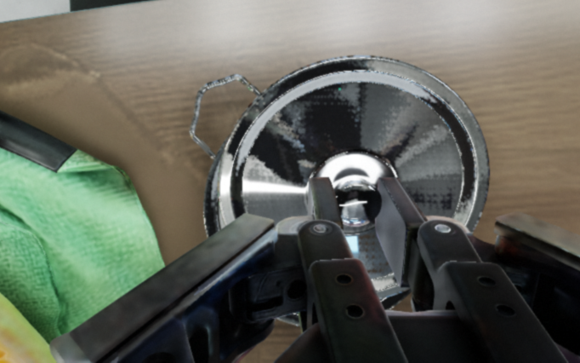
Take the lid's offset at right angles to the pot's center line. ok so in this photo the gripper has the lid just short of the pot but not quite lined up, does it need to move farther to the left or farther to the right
farther to the left

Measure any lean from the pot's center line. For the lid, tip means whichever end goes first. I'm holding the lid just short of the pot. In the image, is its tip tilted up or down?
Up

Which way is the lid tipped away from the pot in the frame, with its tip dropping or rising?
rising

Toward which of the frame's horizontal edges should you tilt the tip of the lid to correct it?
Toward the bottom edge

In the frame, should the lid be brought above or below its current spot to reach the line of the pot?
Below

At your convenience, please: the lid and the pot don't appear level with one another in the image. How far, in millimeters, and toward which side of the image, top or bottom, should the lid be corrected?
Toward the bottom, 11 mm

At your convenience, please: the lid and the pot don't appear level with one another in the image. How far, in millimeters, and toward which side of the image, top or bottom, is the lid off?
Toward the top, 11 mm

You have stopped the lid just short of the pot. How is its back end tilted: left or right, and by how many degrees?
Right, 6°

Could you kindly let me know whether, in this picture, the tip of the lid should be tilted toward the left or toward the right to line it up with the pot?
The tip should be tilted toward the right.

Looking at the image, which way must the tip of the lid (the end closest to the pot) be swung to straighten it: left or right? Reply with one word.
right
